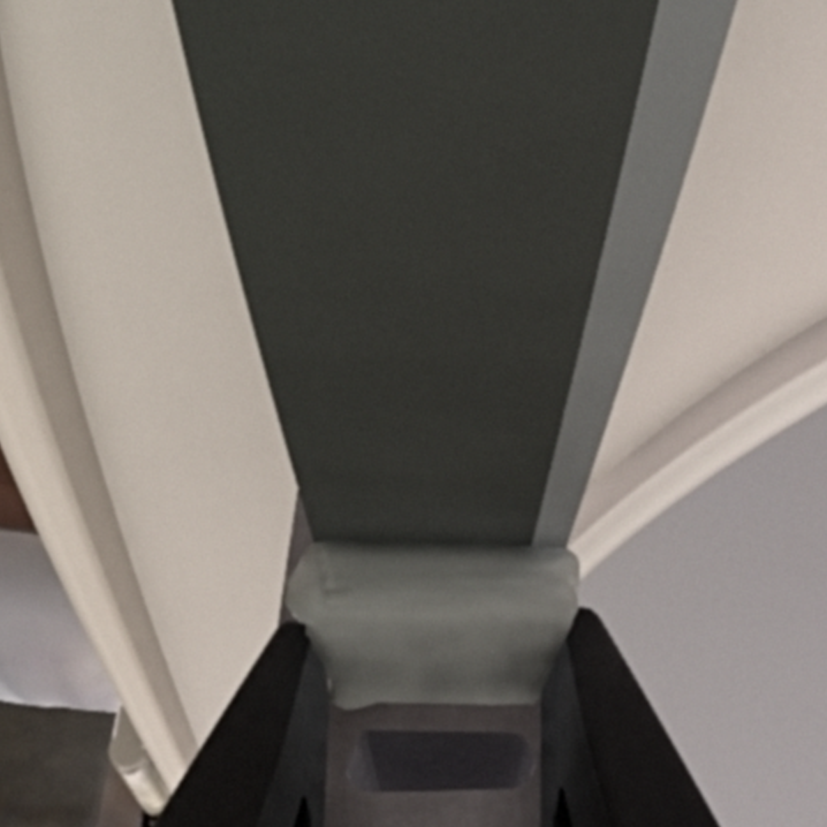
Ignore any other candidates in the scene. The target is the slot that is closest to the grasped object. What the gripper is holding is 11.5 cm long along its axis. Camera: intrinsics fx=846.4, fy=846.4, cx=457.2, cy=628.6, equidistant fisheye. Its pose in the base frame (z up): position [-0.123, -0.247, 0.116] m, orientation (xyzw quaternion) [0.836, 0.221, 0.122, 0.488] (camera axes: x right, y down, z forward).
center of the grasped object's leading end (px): (438, 683)
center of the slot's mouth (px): (441, 762)
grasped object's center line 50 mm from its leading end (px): (444, 394)
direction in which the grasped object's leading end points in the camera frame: [-0.03, 0.34, 0.94]
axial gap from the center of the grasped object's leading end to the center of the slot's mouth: 23.7 mm
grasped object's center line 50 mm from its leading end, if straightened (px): (428, 278)
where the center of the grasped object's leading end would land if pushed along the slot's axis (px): (440, 764)
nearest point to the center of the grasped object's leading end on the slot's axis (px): (438, 681)
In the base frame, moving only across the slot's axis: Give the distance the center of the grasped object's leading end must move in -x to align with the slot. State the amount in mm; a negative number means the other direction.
-0.1
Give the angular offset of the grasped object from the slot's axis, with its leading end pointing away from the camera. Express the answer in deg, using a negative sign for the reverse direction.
10
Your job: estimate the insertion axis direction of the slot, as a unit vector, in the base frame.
[0.48, -0.88, 0.00]
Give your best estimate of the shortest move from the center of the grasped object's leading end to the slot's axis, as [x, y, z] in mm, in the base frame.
[0.1, 0.0, -0.3]
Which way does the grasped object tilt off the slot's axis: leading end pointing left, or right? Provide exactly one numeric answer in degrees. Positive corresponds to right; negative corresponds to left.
-1
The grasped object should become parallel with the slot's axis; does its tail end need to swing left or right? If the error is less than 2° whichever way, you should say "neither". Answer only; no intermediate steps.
neither
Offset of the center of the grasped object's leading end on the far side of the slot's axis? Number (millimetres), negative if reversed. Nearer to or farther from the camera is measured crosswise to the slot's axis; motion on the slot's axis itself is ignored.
-0.3
